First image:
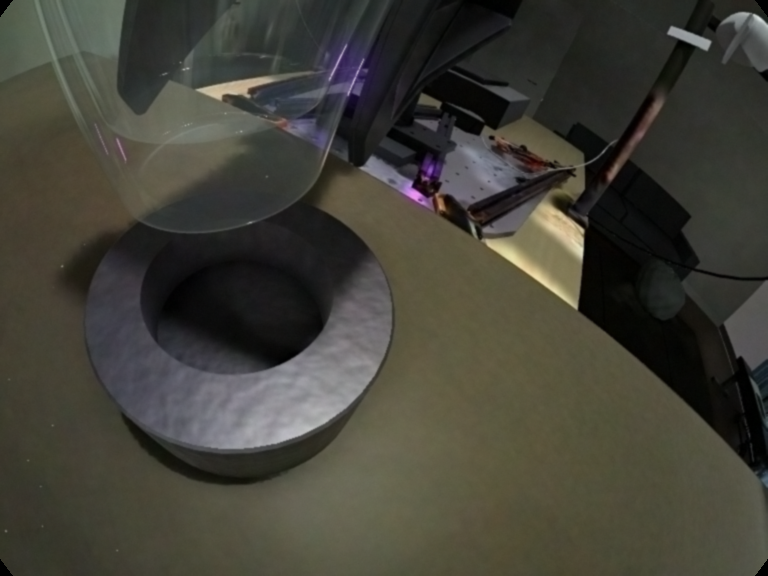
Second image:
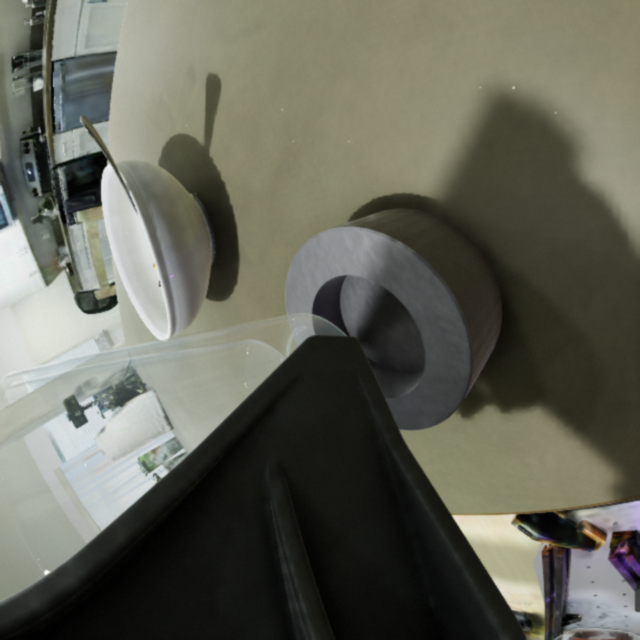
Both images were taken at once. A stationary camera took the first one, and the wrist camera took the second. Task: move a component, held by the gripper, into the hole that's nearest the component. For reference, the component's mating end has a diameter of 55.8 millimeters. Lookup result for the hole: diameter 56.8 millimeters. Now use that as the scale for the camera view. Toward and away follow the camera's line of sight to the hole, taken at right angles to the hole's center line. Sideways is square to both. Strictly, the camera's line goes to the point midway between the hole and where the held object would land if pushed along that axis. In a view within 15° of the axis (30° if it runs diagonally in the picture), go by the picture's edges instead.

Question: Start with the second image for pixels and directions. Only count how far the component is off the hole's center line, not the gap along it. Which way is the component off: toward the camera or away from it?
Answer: Toward the camera, 9.3 mm.
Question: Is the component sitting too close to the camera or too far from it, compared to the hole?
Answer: Too close
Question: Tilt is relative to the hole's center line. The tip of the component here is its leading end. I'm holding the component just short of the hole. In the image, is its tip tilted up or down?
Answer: Down
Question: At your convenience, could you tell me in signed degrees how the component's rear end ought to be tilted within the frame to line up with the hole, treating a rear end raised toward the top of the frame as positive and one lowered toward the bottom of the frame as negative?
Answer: -7°
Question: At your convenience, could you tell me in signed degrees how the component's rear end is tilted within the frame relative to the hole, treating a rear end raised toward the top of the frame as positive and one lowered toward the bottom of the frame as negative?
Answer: +7°
